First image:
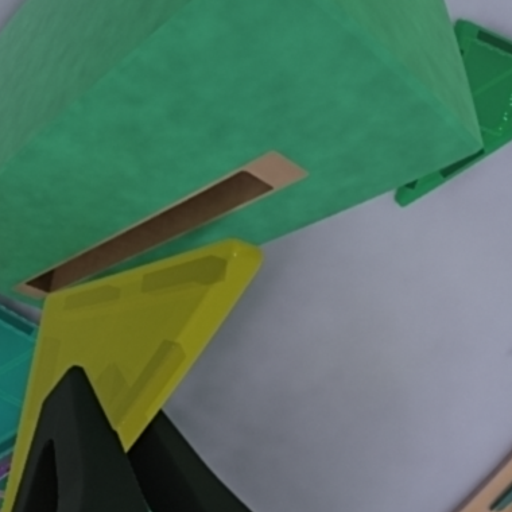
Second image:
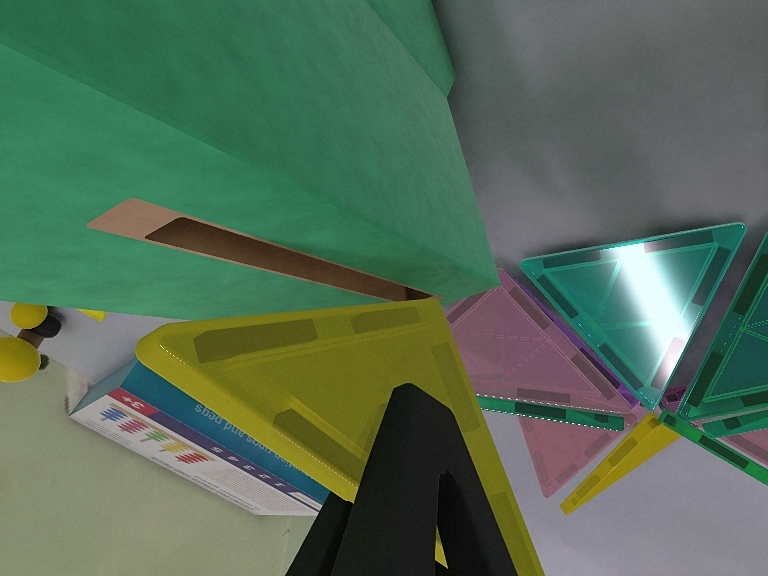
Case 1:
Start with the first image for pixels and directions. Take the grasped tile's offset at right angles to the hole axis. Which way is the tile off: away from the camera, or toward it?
toward
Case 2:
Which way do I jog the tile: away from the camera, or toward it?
away
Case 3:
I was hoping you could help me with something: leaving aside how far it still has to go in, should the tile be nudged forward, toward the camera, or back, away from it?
back
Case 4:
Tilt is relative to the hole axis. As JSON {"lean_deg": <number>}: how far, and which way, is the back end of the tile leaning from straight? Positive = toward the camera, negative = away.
{"lean_deg": -9}
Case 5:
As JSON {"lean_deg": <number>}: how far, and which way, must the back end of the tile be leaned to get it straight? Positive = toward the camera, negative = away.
{"lean_deg": 9}
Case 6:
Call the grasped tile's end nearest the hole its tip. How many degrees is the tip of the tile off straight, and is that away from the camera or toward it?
9°, toward the camera
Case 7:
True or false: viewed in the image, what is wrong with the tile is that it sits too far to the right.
True
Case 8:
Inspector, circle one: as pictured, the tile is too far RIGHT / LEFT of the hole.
Right
